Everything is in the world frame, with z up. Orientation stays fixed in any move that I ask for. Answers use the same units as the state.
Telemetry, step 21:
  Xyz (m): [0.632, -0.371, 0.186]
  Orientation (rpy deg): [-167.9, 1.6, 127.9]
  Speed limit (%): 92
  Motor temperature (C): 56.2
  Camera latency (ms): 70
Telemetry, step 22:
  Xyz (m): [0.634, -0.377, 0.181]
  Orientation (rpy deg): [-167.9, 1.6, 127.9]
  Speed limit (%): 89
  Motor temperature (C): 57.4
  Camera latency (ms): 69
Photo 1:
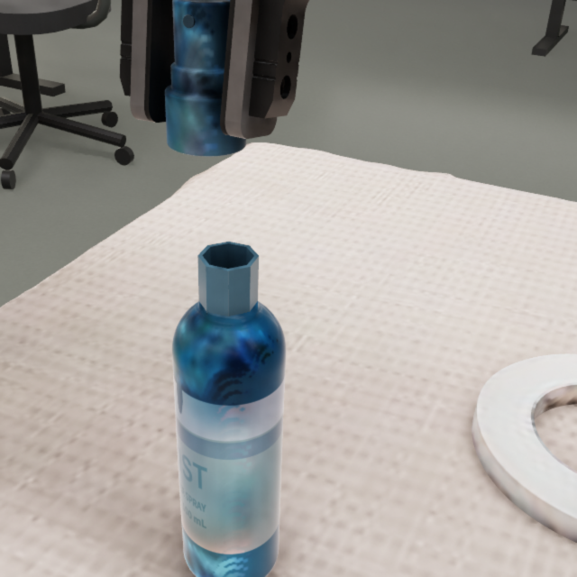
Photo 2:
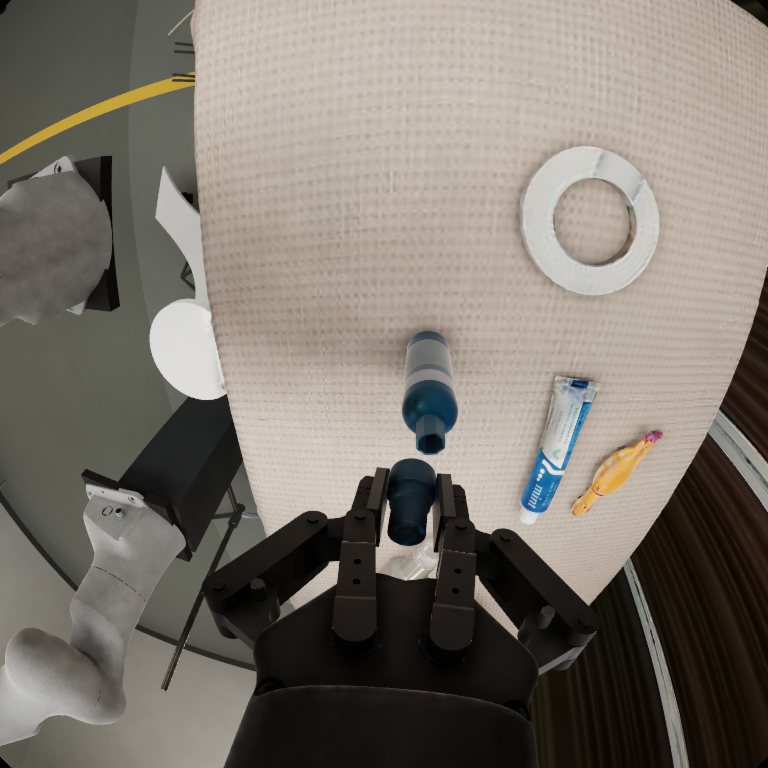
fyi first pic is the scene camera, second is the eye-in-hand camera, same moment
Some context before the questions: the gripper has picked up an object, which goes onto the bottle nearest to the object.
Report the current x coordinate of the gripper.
0.634
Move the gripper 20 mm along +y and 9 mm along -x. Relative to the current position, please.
[-0.009, 0.020, 0.000]
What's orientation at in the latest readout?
[-167.9, 1.6, 127.9]
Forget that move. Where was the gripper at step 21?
[0.632, -0.371, 0.186]
